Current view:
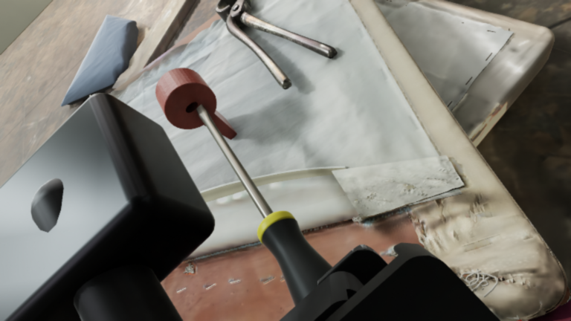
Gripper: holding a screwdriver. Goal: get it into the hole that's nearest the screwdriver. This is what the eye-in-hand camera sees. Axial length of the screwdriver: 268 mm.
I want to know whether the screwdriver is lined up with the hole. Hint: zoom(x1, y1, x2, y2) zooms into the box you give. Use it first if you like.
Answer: zoom(150, 60, 250, 160)
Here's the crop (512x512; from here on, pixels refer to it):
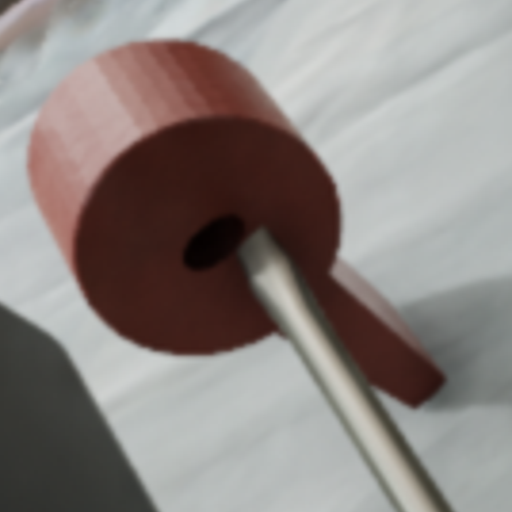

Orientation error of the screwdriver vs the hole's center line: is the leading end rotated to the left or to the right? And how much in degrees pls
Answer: 1° right

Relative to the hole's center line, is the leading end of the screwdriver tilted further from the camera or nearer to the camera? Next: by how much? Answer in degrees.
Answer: 1° further
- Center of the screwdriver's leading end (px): (250, 240)
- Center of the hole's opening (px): (214, 243)
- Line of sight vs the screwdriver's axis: 34°
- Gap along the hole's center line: 2.7 mm
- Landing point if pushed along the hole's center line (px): (245, 233)
